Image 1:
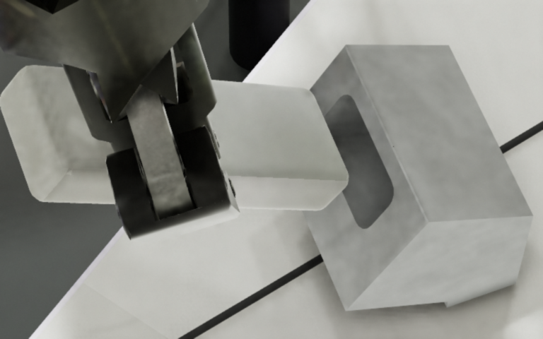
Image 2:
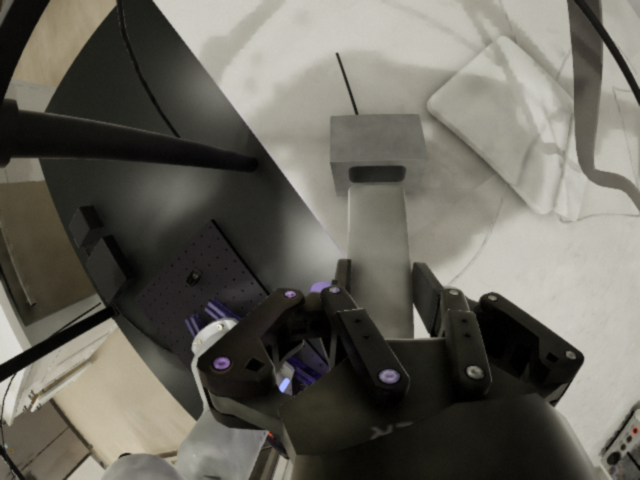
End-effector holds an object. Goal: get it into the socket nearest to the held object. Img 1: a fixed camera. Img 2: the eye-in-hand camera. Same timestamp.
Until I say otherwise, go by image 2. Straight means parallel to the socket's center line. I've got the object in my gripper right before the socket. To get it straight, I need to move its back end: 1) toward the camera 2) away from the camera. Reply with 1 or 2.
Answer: 2
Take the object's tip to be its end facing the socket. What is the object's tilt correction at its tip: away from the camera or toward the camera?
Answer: The tip needs 6° toward the camera.
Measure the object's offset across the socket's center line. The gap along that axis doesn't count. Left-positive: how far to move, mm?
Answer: -1.9 mm
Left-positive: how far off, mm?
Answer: 1.9 mm
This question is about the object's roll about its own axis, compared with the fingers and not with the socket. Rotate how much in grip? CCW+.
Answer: -7°
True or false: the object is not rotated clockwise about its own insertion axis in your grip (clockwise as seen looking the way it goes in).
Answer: True
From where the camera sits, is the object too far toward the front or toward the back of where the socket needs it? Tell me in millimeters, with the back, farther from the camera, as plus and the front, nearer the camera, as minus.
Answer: -4.8 mm
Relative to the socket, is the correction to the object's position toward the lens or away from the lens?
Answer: Away from the lens
